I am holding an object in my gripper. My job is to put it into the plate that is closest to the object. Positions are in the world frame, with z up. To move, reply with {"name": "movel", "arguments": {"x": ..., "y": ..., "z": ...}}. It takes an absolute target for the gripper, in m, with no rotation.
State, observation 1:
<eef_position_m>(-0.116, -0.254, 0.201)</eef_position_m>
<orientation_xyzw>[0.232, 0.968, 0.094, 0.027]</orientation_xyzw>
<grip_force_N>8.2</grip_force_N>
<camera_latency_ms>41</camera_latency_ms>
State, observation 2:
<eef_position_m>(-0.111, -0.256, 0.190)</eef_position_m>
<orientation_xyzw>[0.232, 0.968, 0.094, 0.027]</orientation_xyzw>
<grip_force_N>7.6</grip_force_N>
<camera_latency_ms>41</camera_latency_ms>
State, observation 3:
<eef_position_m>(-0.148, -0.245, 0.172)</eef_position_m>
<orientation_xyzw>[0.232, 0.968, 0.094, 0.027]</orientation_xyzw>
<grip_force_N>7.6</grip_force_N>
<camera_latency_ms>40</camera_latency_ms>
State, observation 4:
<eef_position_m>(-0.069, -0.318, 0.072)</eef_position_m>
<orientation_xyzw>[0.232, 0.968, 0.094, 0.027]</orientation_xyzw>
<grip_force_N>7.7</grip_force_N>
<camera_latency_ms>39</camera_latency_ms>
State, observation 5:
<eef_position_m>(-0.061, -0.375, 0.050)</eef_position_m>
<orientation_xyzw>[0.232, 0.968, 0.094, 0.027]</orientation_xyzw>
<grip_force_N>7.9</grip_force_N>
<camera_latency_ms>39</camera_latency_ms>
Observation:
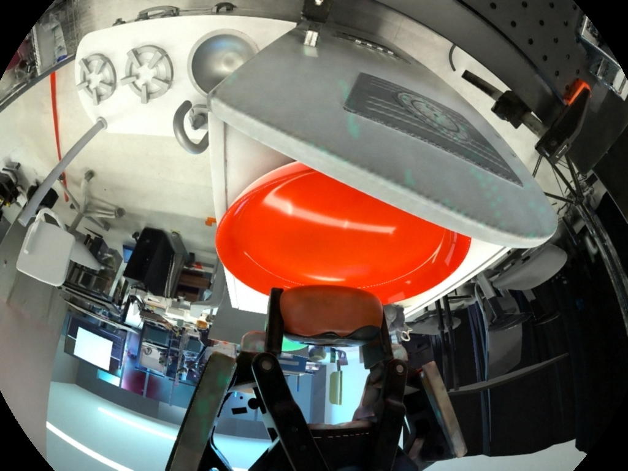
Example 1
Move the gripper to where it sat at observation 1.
{"name": "movel", "arguments": {"x": -0.116, "y": -0.254, "z": 0.201}}
